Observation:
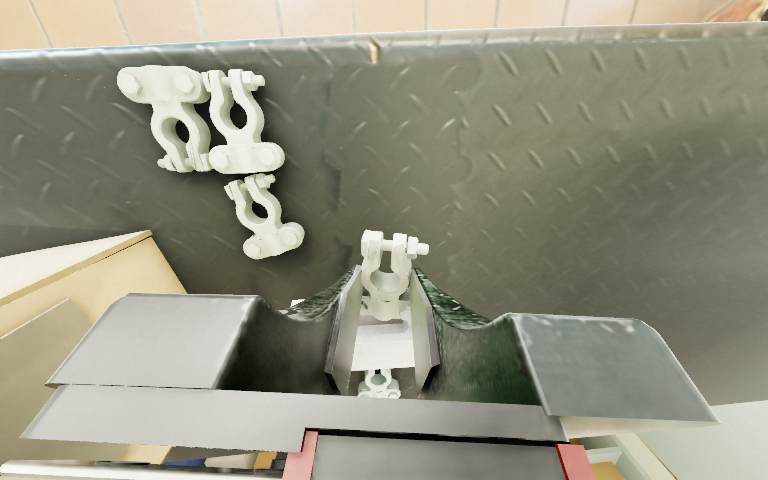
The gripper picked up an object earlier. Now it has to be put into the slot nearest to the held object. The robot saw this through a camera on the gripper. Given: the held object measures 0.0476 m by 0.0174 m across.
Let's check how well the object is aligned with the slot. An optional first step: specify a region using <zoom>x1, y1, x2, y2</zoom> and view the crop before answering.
<zoom>300, 210, 470, 380</zoom>
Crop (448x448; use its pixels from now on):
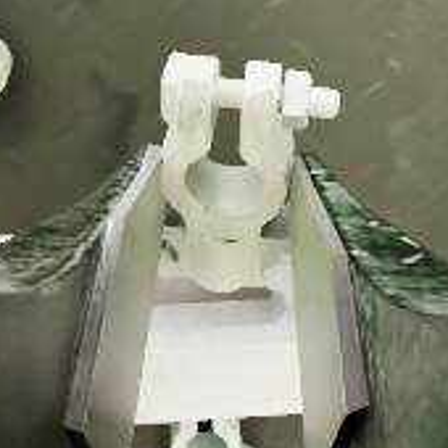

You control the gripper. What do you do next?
Turn the object 12° counterclockwise, as seen from its rear end. Move the object 7 mm left and 1 mm farther from the camera. Then push it straight in.

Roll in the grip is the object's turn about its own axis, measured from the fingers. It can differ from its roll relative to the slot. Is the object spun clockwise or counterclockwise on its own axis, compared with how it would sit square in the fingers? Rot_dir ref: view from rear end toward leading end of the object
Clockwise

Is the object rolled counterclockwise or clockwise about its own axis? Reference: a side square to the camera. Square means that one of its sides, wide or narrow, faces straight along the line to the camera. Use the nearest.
Clockwise

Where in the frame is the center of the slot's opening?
[193, 297]

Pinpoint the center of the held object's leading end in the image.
[221, 265]

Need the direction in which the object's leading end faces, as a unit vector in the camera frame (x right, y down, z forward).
[-0.03, 0.79, 0.62]

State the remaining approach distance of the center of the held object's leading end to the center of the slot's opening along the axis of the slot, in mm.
15 mm

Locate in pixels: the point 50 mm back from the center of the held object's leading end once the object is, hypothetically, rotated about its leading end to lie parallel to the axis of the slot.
[224, 116]

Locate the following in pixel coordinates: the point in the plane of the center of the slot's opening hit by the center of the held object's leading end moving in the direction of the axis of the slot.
[221, 300]
